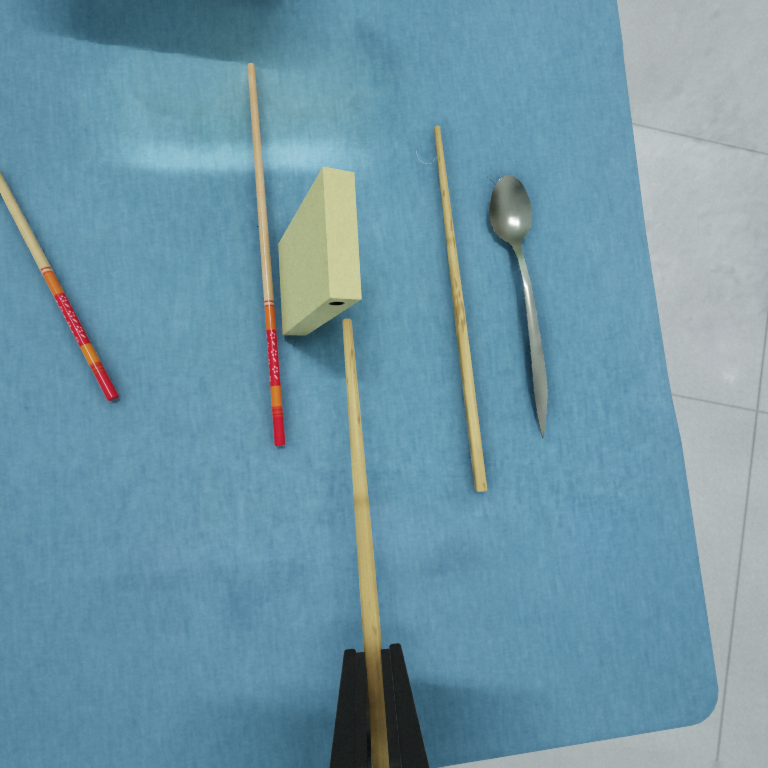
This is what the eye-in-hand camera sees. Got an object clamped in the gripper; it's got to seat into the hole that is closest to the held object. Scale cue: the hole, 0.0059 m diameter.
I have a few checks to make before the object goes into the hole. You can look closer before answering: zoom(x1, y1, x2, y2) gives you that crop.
zoom(280, 290, 390, 400)
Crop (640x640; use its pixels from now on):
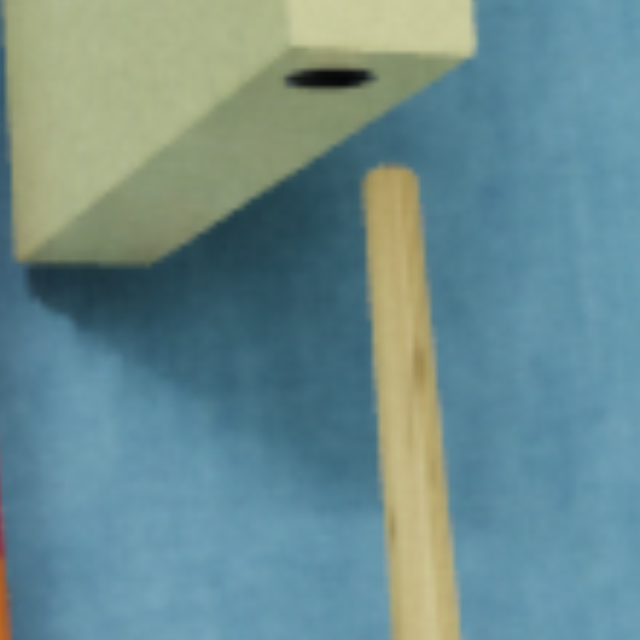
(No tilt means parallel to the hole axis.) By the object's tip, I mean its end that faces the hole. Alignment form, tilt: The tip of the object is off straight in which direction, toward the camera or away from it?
The tip is off straight by 10° away from the camera.
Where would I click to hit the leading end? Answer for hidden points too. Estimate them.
[389, 172]
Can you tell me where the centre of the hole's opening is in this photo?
[330, 78]
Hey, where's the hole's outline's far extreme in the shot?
[331, 88]
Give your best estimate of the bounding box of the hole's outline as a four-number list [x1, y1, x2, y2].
[290, 69, 370, 88]
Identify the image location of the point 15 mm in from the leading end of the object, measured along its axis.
[404, 366]
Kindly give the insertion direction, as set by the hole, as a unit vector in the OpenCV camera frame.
[-0.06, -1.00, 0.05]
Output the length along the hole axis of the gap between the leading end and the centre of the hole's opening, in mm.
7.1
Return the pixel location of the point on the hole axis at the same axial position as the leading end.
[335, 174]
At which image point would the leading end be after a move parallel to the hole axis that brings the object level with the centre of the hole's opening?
[384, 76]
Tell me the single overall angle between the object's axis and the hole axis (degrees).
11
